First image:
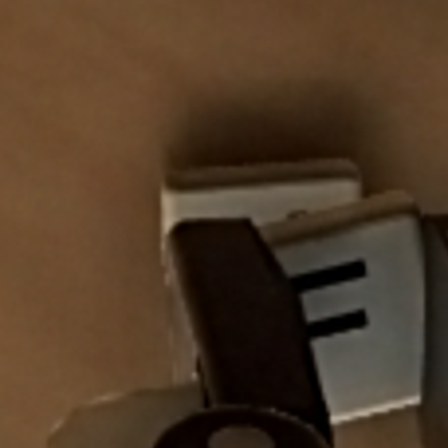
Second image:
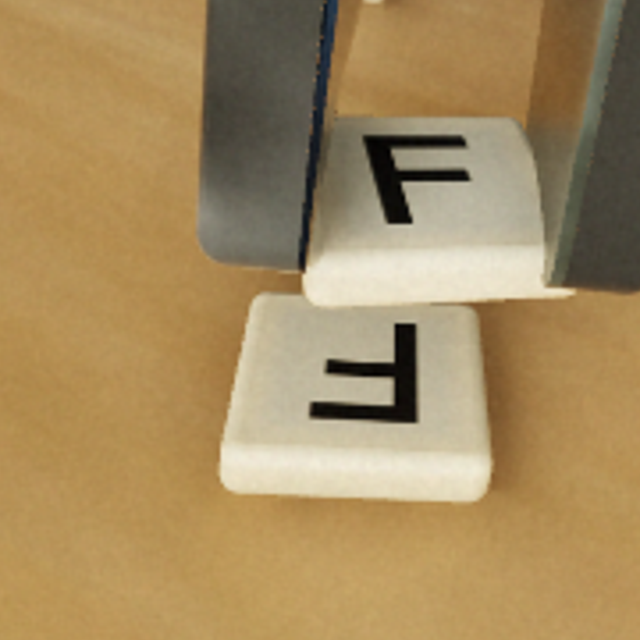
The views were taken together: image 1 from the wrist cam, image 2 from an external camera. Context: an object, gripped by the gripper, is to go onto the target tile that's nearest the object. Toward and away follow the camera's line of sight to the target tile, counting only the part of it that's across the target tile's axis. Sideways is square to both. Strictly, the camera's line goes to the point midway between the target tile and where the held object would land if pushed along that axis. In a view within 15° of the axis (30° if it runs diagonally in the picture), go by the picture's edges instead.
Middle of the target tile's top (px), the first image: [267, 271]
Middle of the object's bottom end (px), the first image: [324, 305]
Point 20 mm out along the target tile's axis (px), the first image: [305, 365]
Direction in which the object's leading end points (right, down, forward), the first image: [-0.03, -0.27, 0.96]
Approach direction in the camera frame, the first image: [-0.02, -0.24, 0.97]
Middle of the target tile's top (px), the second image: [364, 367]
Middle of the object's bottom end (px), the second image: [423, 224]
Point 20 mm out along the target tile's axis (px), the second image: [389, 136]
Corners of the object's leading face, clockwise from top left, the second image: [281, 156], [513, 154], [585, 302], [304, 316]
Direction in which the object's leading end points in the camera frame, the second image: [-0.15, 0.87, 0.47]
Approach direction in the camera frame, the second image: [-0.14, 0.89, 0.44]
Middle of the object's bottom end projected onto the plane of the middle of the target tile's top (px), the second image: [406, 355]
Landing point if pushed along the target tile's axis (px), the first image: [300, 252]
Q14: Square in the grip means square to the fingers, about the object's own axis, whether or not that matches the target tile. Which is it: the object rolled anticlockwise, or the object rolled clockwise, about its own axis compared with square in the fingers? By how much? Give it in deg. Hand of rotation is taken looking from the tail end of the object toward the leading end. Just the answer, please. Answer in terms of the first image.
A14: Anticlockwise, 13°
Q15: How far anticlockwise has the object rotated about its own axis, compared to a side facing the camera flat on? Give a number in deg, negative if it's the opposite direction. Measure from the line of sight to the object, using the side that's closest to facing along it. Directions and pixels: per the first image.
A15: -10
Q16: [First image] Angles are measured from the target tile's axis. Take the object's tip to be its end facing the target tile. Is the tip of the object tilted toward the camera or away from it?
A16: toward
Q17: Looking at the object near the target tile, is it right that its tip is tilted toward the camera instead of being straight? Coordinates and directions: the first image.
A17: Yes
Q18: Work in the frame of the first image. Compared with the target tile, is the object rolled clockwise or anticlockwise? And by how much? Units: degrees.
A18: Anticlockwise, 10°
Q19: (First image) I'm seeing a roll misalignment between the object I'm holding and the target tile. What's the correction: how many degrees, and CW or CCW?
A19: 10° CW
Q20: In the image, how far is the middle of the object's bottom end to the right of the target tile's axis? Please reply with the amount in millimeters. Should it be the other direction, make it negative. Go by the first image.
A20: +3.6
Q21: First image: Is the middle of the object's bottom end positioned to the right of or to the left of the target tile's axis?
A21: Right
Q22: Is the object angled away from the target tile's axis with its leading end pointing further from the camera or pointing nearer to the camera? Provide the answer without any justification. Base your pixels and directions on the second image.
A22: Further
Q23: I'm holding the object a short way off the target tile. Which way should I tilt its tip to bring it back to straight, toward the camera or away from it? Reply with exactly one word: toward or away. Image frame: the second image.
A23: toward
